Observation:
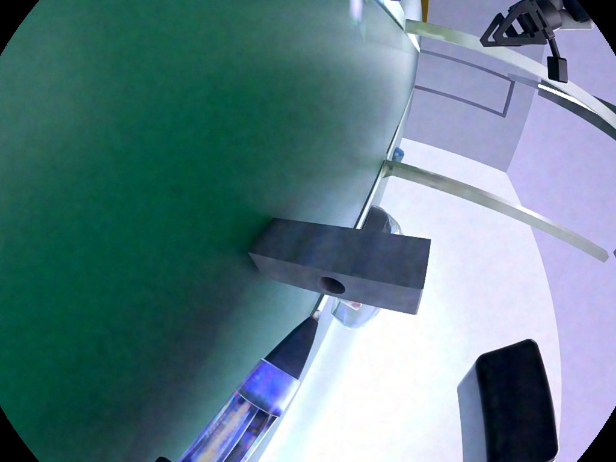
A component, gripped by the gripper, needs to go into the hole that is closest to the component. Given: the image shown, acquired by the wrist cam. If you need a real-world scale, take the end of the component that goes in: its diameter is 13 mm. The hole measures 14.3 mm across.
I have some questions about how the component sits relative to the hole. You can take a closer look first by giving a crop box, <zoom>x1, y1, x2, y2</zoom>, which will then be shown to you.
<zoom>200, 220, 400, 420</zoom>
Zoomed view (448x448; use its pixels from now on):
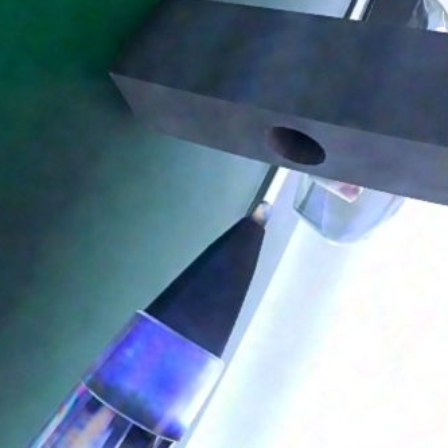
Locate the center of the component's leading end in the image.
[267, 203]
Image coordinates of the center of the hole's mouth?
[294, 146]
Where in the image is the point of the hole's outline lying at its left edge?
[264, 132]
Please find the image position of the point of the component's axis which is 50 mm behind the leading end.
[132, 405]
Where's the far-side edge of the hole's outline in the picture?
[288, 160]
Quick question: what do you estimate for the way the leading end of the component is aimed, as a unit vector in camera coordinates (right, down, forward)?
[0.51, -0.68, 0.52]
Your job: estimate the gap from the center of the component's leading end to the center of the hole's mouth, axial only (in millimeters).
13.6 mm
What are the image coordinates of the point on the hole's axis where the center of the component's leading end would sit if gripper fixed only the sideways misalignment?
[269, 199]
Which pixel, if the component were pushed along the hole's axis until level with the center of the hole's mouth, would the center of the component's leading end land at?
[291, 151]
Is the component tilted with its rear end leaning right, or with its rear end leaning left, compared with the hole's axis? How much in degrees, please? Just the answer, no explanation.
Left, 5.9°
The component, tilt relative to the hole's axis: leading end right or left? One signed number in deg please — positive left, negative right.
-5.9
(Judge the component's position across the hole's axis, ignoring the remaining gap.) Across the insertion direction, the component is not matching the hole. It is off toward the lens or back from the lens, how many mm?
Back from the lens, 2.6 mm.
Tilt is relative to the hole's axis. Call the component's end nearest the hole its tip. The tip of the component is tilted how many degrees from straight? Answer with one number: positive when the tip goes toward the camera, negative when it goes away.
+3.1°
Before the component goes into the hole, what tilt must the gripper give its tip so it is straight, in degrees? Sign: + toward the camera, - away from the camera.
-3.1°
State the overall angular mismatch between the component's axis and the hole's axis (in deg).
6.7°
